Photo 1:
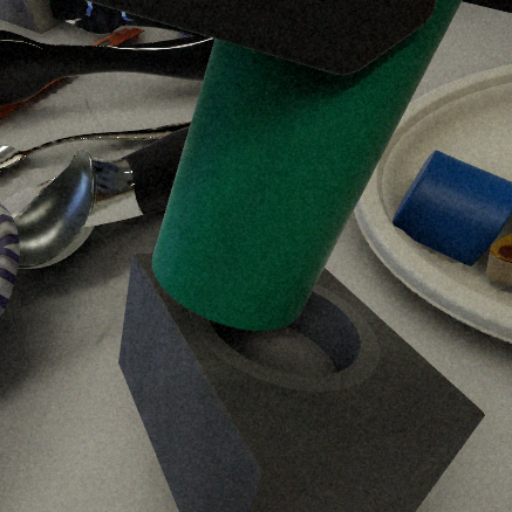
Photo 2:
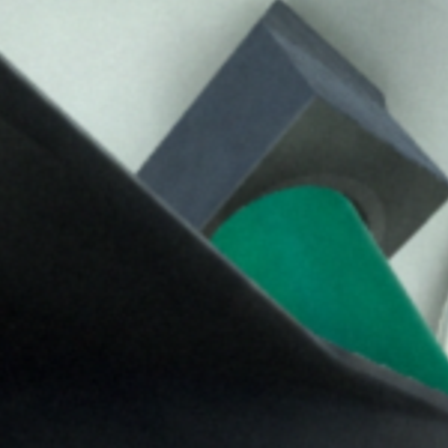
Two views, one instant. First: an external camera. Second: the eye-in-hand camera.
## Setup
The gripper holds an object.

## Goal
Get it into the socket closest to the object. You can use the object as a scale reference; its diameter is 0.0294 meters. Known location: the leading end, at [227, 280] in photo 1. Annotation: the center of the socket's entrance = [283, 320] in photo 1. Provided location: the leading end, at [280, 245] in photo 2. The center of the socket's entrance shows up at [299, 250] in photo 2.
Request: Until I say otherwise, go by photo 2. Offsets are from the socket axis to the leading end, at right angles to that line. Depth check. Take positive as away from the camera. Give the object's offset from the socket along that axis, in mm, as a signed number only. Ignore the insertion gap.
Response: -13.1
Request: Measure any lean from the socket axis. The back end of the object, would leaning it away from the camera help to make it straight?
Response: No
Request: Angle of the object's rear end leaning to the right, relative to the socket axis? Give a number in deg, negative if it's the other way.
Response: 0
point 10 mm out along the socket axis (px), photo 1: [297, 279]
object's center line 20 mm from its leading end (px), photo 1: [265, 183]
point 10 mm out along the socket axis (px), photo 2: [317, 287]
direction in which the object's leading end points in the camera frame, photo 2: [-0.37, -0.59, 0.71]
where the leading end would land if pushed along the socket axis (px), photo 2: [267, 215]
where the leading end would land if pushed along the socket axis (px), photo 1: [218, 314]
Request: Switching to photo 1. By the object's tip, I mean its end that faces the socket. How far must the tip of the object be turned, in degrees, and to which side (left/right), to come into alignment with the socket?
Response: 6 degrees, right
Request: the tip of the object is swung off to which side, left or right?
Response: left
